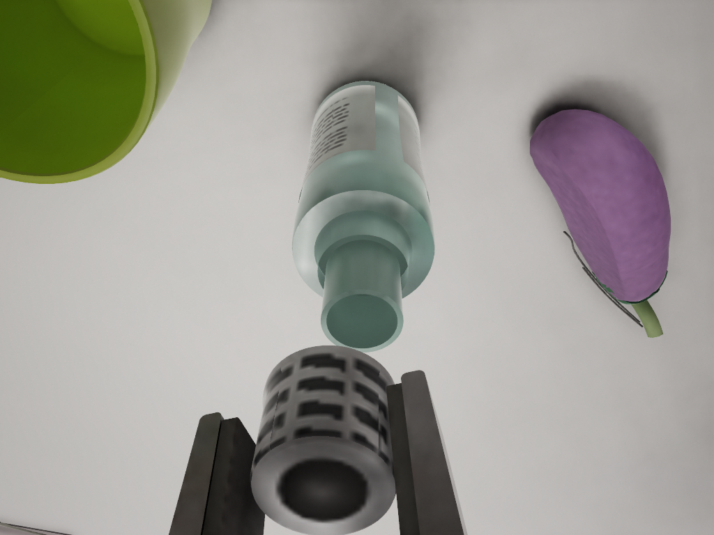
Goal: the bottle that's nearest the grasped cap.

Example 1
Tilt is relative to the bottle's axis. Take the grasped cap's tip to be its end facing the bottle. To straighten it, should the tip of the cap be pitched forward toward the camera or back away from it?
The tip should be pitched forward toward the camera.
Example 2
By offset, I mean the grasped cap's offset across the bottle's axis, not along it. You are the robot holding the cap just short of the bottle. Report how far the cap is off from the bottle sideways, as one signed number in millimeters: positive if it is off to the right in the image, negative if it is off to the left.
-6.2 mm
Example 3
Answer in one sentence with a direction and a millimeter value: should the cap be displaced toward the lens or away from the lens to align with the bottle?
It should be displaced 0.9 mm away from the lens.
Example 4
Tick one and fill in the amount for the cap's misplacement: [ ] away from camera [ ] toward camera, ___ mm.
Toward camera, 0.9 mm
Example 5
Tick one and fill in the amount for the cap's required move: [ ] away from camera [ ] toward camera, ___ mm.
Away from camera, 0.9 mm
